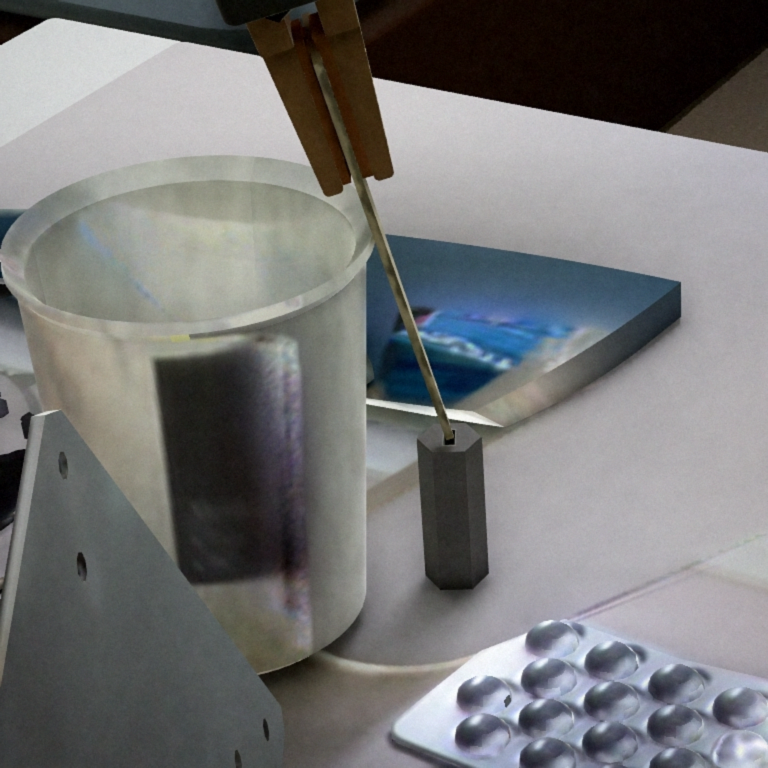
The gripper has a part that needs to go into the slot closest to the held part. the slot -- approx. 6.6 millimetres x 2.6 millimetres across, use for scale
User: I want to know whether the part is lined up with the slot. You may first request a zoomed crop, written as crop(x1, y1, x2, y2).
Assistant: crop(340, 320, 540, 520)
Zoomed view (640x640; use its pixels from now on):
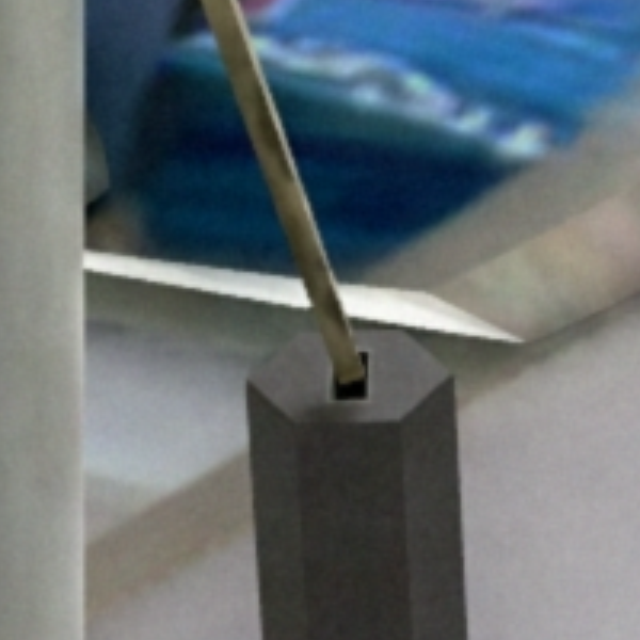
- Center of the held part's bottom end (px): [351, 377]
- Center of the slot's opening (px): [349, 376]
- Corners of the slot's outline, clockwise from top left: [332, 353], [368, 352], [366, 399], [330, 400]
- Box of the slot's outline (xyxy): [330, 352, 368, 400]
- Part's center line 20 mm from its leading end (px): [276, 161]
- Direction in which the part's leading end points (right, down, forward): [0.28, 0.77, 0.57]
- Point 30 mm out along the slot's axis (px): [328, 11]
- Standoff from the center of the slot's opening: 1.7 mm
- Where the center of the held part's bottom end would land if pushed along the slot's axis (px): [352, 397]
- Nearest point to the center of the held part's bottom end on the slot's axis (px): [348, 356]

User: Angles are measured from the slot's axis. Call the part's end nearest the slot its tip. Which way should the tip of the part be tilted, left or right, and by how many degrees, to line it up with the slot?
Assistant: Left, 12.8 degrees

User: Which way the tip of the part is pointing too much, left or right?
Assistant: It points too much to the right.

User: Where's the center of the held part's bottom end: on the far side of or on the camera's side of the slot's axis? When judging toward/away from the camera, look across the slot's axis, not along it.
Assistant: Camera's side

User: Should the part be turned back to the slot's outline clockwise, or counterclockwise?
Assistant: clockwise

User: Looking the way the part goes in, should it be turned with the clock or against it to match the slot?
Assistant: With it

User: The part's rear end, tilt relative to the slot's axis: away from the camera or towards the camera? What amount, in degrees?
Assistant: 6.7 degrees towards
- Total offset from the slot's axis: 3.0 mm
